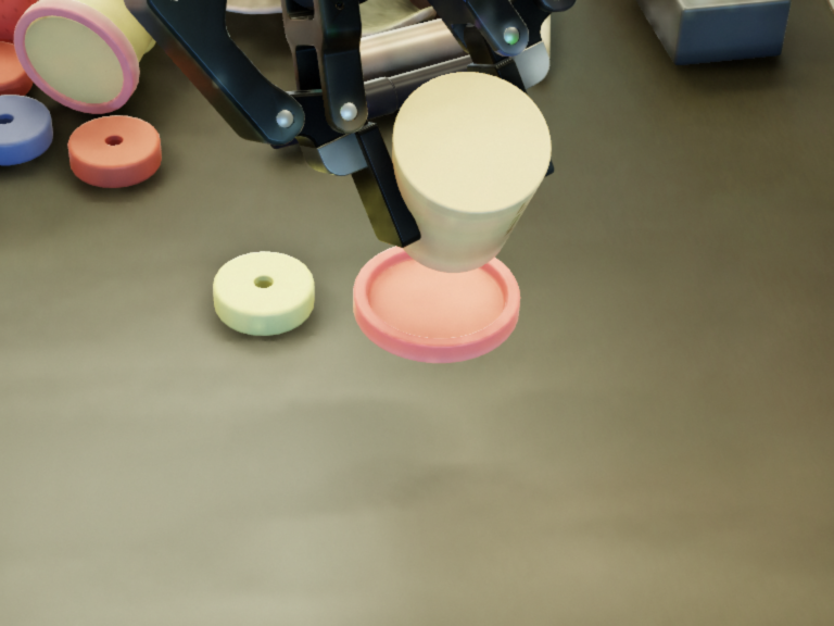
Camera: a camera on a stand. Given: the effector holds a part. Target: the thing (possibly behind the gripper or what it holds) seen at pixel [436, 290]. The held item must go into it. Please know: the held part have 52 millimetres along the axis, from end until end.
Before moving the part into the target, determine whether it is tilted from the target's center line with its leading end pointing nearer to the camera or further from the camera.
Further

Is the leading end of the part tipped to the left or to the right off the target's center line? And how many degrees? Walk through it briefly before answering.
Leading end at [450, 219]
50 mm back along its center line: [471, 144]
If it were straight, that would be at [457, 84]
The difference has a component of 16.9 px to the right
At about 3.42 px/mm, that's 16.9 / 3.42 = 4.9 mm
Its tail end leans asin(4.9 / 50) = 6° that way, so its leading end points to the left
Answer: 6° left

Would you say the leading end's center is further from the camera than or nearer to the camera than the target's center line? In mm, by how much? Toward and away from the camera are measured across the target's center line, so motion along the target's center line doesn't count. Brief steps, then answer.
Leading end at [450, 219], target at [436, 290]
Gap along the axis ≈ 28.1 mm
Pushed straight in, it lands at [446, 288]
Its miss has a component of 3.2 px further from the camera
Scale that way ≈ 1.97 px/mm
Offset = 3.2 / 1.97 = 1.6 mm
Answer: 1.6 mm further

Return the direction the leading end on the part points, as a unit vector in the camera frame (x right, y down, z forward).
[-0.11, 0.38, 0.92]

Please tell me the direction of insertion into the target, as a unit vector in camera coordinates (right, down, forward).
[-0.03, 0.76, 0.65]

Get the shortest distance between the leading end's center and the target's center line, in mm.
3.5

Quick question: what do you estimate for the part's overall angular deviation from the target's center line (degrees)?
27
